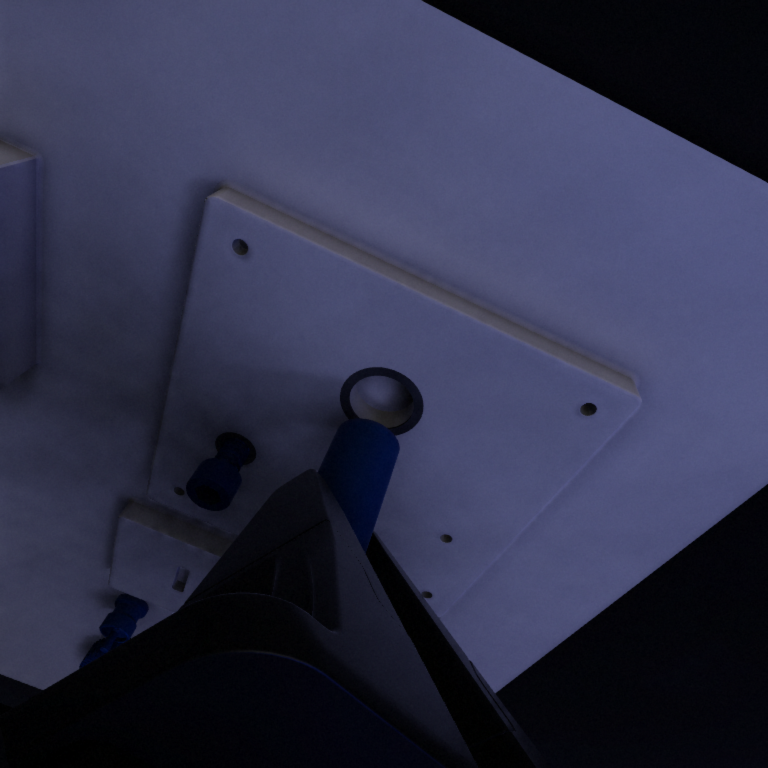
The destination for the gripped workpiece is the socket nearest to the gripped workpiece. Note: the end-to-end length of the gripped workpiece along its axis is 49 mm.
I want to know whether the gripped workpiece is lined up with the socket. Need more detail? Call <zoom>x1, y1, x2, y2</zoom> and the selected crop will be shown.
<zoom>220, 330, 450, 560</zoom>
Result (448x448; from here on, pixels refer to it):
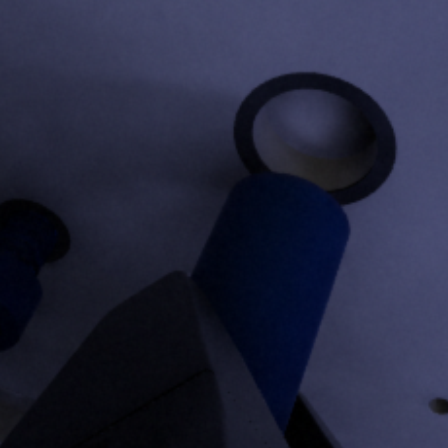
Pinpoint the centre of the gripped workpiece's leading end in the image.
(289, 215)
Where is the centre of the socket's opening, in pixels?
(313, 142)
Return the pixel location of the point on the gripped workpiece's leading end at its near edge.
(301, 174)
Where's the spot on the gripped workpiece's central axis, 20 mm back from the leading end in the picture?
(238, 344)
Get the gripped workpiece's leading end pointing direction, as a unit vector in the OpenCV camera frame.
[0.26, -0.64, 0.72]
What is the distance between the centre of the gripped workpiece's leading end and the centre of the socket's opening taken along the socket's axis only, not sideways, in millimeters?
12 mm
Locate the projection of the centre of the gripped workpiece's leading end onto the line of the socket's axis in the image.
(297, 198)
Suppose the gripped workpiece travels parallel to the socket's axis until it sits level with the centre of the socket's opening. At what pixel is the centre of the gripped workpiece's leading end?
(306, 160)
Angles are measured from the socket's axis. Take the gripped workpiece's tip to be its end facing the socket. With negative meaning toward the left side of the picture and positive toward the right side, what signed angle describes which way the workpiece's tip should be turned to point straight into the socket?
-4°
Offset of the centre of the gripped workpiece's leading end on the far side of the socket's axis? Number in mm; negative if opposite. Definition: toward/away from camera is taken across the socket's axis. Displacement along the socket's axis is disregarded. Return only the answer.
3
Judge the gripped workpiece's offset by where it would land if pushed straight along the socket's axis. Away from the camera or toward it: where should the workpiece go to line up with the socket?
Toward it
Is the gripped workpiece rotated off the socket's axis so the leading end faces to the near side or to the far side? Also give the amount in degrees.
Near side, 8 deg
